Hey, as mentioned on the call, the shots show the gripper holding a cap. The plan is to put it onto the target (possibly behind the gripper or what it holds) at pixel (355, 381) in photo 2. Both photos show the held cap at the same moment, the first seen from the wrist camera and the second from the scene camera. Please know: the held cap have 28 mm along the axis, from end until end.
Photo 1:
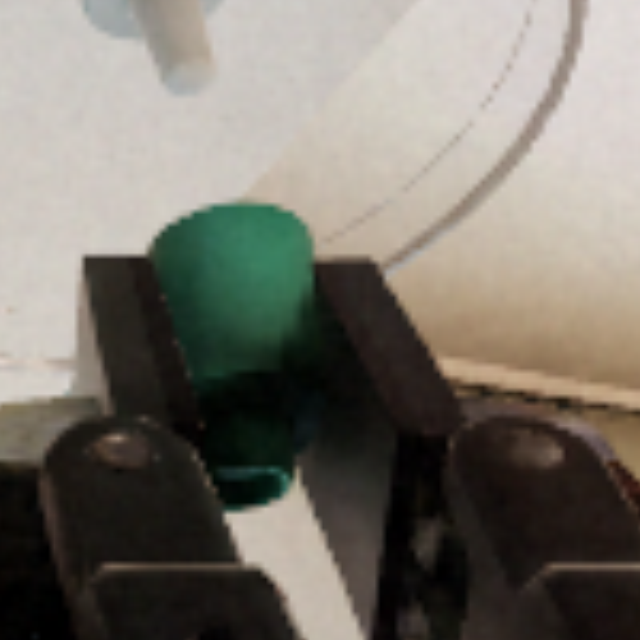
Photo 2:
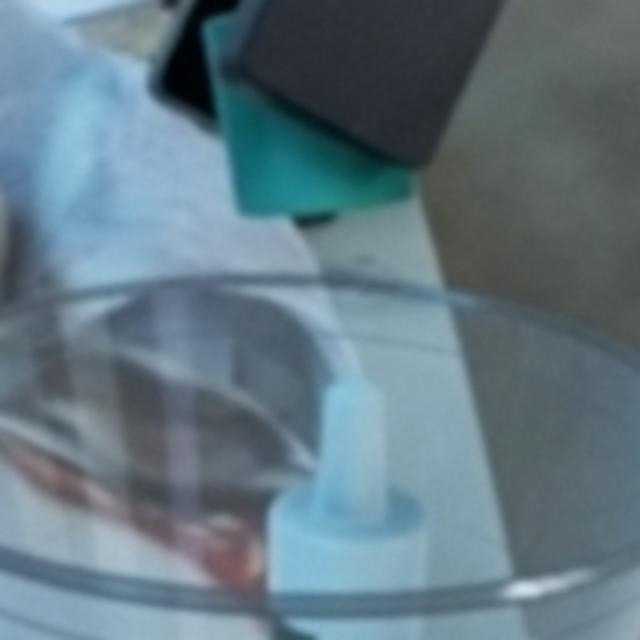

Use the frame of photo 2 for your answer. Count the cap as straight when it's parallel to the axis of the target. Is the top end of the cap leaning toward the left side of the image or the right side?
Left side
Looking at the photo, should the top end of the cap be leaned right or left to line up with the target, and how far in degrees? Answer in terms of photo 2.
Right, 9°
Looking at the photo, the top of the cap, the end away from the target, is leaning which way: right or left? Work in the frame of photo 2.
left
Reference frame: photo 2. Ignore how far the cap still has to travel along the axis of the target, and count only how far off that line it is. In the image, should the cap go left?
No
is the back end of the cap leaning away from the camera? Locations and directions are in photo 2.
yes
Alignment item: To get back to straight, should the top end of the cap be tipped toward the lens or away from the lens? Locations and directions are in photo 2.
The top end should be tipped 10° toward the lens.
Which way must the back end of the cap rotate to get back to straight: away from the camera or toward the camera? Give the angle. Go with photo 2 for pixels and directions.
Toward the camera, 10°
